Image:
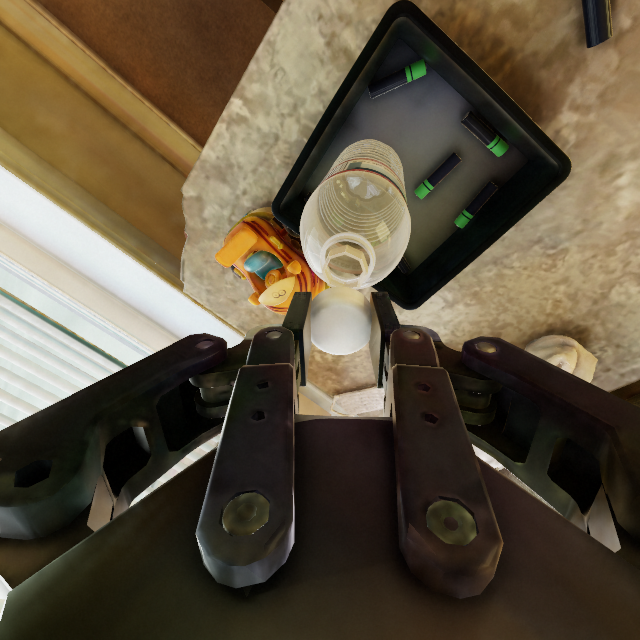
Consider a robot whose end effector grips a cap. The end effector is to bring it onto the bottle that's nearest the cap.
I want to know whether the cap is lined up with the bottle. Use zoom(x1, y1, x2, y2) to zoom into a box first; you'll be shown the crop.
zoom(270, 210, 420, 360)
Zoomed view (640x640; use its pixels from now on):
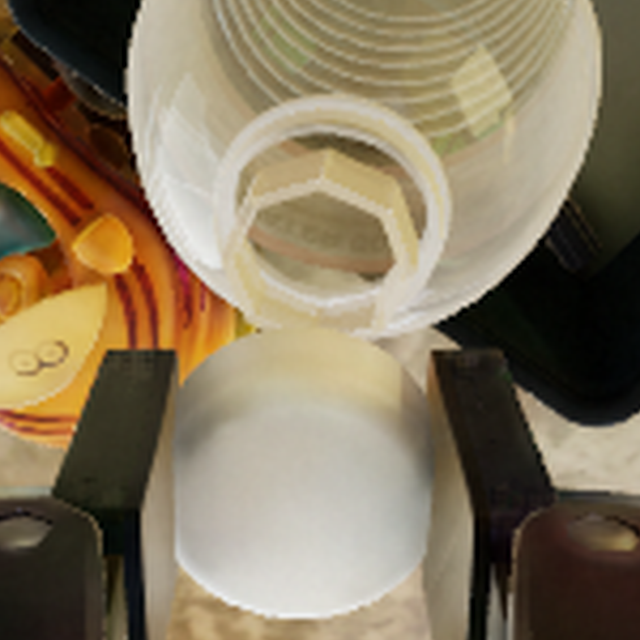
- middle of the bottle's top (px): (316, 268)
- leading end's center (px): (298, 449)
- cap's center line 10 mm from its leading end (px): (299, 506)
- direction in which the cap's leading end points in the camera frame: [0.04, -0.53, 0.85]
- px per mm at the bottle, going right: 9.1
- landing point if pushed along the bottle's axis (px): (328, 310)
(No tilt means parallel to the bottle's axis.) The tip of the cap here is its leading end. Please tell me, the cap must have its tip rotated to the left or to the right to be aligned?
To the right.
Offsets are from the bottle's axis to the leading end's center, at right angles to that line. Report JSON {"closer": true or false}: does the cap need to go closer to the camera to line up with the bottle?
{"closer": true}
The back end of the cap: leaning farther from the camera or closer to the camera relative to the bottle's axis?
closer
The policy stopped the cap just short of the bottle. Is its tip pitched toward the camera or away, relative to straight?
Its tip is pitched away from the camera.
